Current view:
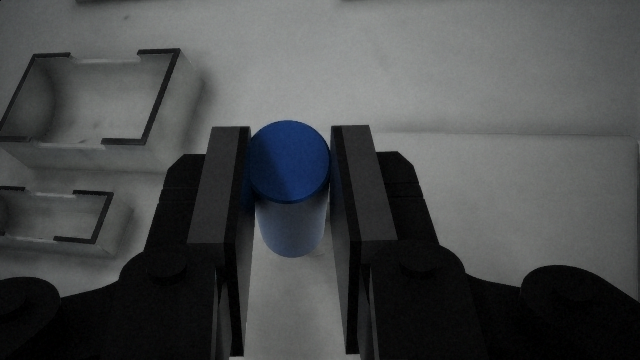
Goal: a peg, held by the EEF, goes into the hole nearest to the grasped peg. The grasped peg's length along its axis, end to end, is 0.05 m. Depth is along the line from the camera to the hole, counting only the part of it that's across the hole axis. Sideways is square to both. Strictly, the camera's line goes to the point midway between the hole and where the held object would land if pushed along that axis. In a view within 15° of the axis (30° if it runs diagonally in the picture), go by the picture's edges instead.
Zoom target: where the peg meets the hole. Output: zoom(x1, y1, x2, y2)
zoom(150, 60, 450, 360)
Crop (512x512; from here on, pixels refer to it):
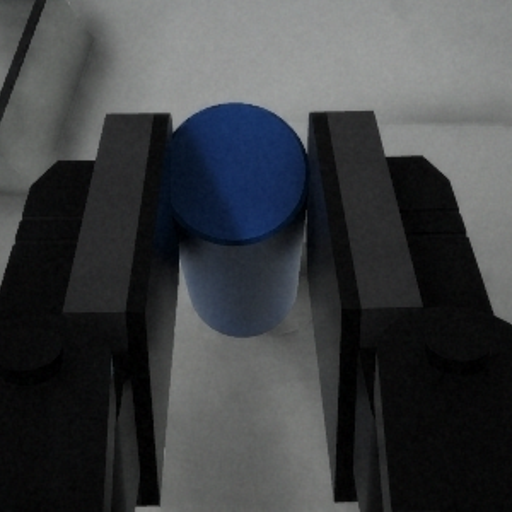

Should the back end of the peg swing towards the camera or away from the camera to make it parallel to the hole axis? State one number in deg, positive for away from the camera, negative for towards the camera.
22

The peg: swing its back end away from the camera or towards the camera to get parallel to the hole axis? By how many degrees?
22 degrees away

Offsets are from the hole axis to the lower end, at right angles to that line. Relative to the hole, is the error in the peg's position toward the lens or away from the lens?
Toward the lens

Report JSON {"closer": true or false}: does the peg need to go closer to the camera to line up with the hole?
{"closer": false}

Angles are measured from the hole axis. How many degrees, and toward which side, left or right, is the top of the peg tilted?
9 degrees, right

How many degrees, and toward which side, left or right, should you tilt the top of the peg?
9 degrees, left

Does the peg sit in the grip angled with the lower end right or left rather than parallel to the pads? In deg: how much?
0 degrees

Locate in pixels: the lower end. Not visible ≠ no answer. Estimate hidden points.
(242, 284)

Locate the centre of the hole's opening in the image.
(281, 285)

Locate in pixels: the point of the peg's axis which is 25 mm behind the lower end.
(240, 237)

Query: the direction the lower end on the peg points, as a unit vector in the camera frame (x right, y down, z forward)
[-0.03, 0.30, 0.95]

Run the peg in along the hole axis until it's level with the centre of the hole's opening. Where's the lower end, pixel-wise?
(284, 334)

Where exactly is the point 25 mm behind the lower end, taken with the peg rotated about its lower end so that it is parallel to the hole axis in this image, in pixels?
(175, 202)
